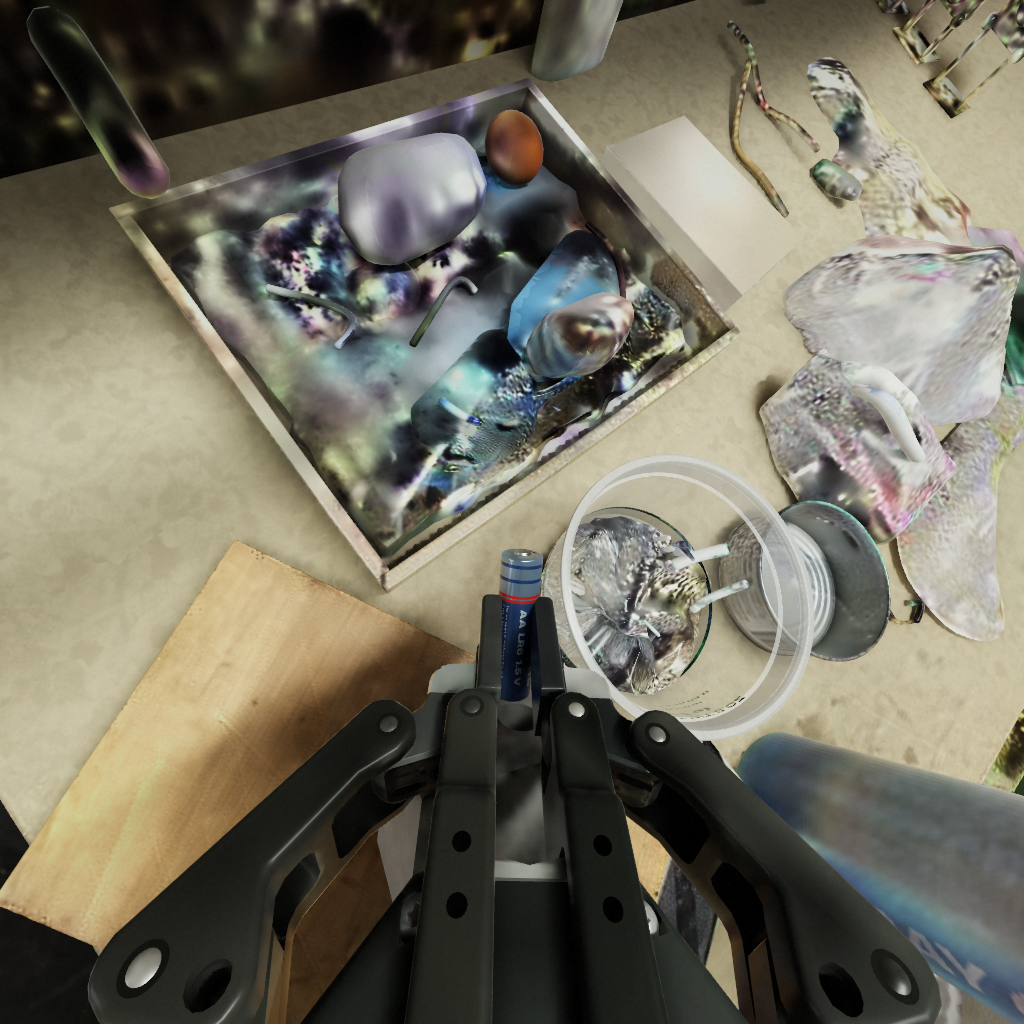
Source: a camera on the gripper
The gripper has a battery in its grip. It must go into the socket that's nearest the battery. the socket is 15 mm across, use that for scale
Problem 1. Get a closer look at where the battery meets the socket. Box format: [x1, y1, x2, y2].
[390, 550, 620, 780]
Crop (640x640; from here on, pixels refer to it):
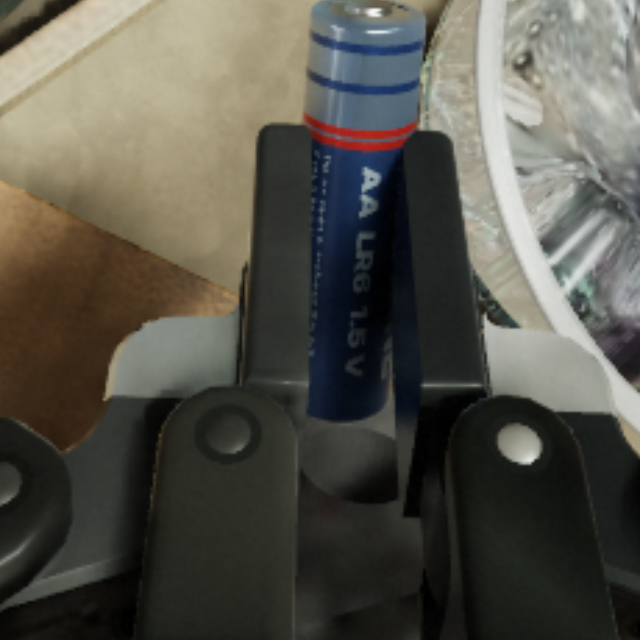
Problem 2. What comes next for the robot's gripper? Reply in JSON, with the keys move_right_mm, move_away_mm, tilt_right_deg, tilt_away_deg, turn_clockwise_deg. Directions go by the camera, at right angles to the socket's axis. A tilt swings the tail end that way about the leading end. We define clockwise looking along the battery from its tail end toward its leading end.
{"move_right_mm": 4.3, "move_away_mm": -1.8, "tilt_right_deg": 4, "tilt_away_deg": 0, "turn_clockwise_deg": 0}
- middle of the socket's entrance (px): (359, 463)
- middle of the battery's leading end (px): (335, 392)
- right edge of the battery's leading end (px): (390, 399)
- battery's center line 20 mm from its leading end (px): (348, 242)
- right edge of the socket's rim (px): (419, 475)
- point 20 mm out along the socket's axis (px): (382, 315)
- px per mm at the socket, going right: 8.1
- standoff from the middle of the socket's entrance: 8 mm
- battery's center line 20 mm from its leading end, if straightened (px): (358, 243)
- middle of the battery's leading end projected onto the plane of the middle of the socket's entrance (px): (326, 448)
